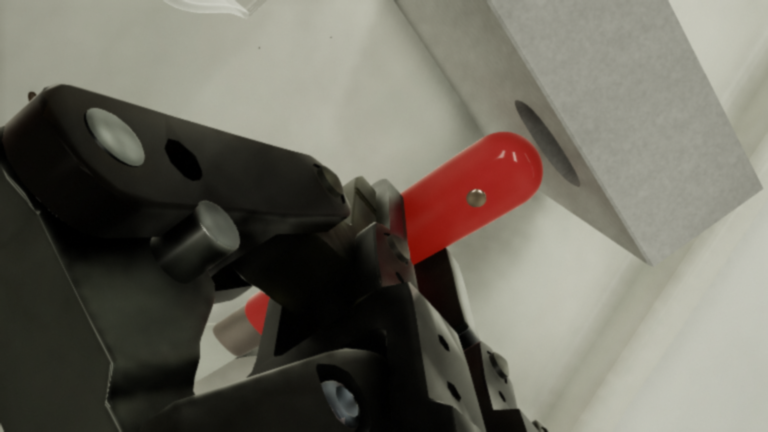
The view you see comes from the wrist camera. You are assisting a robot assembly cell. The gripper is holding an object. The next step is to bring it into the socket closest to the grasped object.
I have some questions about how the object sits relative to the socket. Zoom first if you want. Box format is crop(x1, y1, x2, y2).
crop(310, 10, 610, 310)
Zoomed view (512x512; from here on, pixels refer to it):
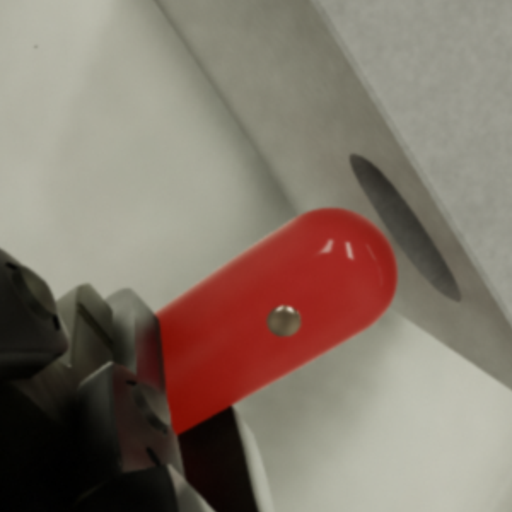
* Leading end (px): (387, 239)
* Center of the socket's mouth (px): (404, 228)
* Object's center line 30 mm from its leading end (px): (203, 352)
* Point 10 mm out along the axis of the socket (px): (343, 273)
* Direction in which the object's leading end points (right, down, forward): [0.79, -0.50, -0.35]
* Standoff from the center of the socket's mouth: 2.6 mm
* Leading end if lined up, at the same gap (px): (388, 240)
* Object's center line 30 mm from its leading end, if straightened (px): (205, 372)
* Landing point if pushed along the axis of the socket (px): (403, 227)

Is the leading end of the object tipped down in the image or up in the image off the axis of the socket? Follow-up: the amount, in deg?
Down, 5 deg

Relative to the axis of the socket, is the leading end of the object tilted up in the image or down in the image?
Down

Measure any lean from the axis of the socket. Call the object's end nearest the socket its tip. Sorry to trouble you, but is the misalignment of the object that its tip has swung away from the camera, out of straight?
No

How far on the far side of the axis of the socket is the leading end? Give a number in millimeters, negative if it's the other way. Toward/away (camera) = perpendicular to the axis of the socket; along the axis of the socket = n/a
0.4
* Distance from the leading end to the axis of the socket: 0.5 mm
